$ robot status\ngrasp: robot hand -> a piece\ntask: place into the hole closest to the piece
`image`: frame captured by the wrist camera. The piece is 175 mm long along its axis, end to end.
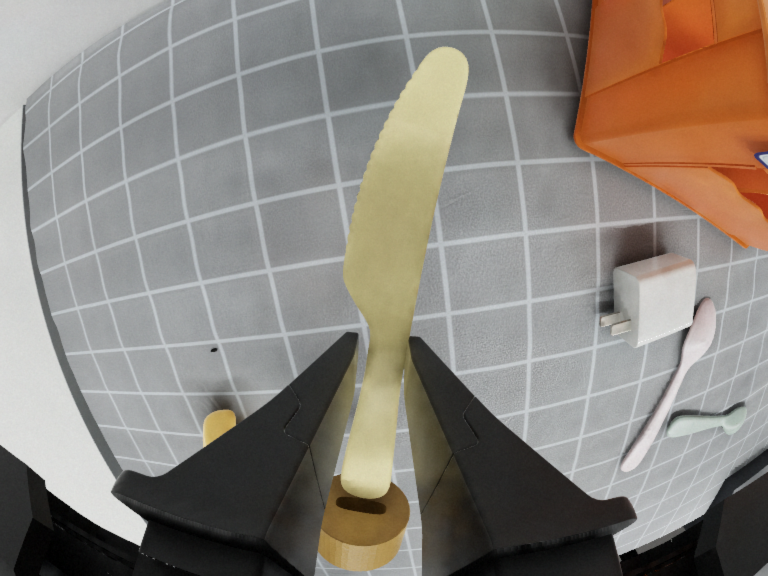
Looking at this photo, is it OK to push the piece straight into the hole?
Not yet. Tilt the piece's back end 8° away from the camera, pivoting on its leading end. Shift the piece 4.0 mm toward the camera. Then push it straight in.
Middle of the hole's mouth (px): x=361, y=505
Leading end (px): x=363, y=496
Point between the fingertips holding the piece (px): x=386, y=342
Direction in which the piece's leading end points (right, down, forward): [-0.12, 0.91, 0.40]
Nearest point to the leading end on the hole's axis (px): x=361, y=502
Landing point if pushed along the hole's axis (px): x=362, y=499
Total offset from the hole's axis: 4.0 mm
